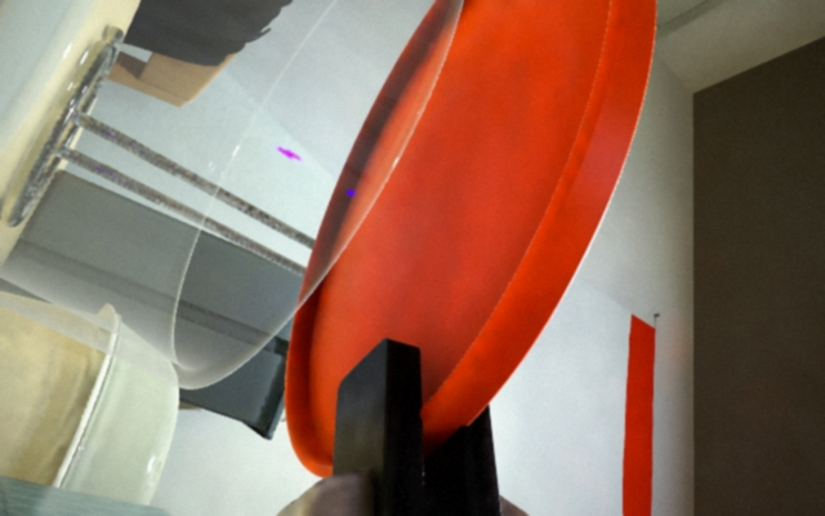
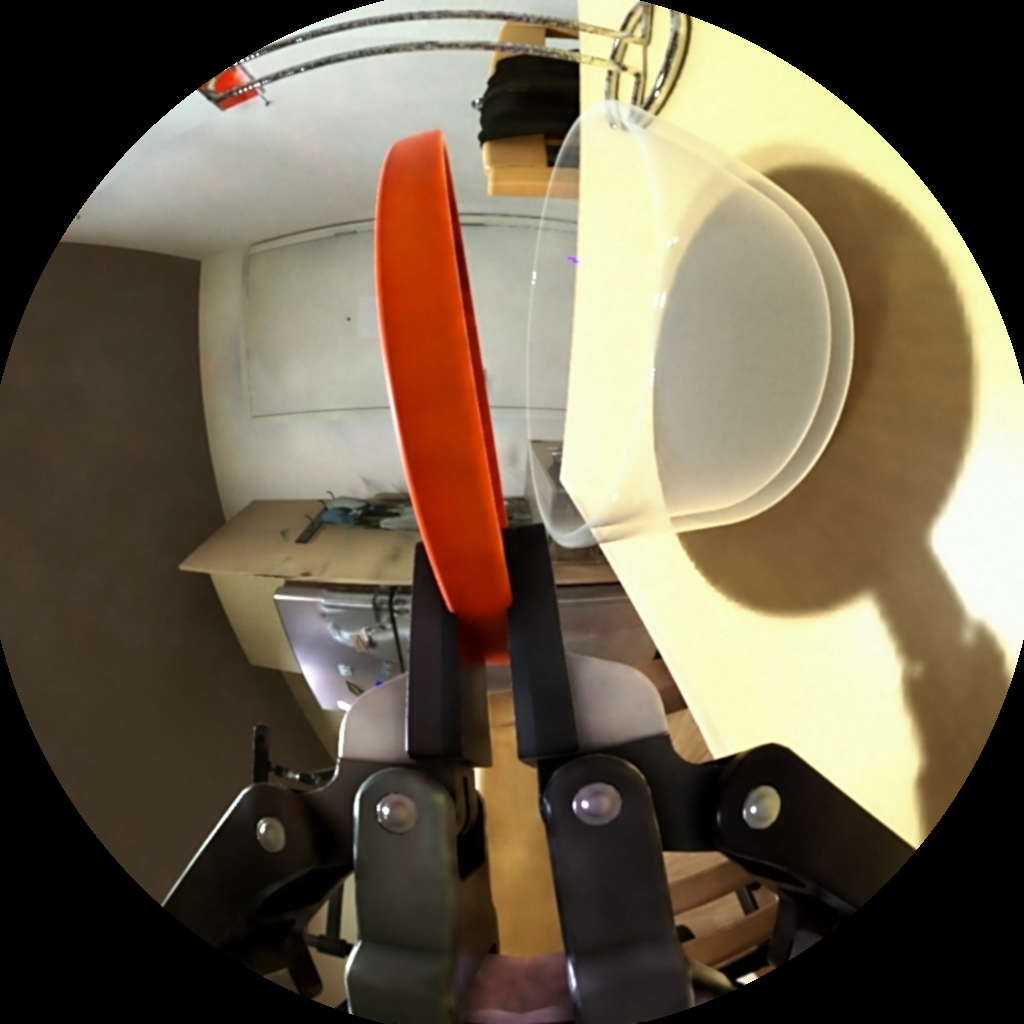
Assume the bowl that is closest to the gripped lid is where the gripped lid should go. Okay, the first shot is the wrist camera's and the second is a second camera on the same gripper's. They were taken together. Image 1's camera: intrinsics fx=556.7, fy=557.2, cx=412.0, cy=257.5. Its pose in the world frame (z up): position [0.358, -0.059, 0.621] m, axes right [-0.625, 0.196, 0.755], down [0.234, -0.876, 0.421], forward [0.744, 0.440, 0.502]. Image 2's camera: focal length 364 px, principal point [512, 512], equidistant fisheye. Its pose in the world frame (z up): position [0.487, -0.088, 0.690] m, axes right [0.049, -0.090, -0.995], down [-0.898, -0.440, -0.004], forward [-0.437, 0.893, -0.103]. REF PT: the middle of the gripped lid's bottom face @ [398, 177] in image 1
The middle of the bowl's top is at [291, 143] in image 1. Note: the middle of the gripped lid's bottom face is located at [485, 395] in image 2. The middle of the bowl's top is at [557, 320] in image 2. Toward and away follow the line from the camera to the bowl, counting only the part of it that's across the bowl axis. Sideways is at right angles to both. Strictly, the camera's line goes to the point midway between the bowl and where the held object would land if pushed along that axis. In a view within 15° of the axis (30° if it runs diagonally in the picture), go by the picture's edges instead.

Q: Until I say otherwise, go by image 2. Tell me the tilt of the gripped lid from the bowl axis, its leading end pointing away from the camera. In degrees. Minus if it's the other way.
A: -1
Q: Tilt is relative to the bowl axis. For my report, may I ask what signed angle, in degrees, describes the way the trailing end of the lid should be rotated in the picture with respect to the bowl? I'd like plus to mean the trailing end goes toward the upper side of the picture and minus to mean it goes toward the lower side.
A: +11°
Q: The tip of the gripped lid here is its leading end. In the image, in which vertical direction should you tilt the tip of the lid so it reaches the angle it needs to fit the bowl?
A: Down
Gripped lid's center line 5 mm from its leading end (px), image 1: [413, 185]
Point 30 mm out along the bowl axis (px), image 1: [370, 191]
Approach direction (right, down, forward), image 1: [-0.76, -0.42, -0.50]
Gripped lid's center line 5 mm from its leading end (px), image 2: [470, 397]
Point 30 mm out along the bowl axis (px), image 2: [468, 315]
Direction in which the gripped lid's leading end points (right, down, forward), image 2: [0.99, -0.16, 0.01]
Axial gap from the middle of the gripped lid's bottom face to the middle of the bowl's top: 23 mm
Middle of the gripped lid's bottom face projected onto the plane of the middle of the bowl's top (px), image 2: [557, 398]
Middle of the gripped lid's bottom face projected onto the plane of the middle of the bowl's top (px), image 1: [328, 133]
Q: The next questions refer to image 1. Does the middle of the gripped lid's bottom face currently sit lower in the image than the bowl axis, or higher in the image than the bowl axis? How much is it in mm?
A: 8 mm higher
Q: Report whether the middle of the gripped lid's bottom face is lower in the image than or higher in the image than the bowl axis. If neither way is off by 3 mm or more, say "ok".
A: Higher
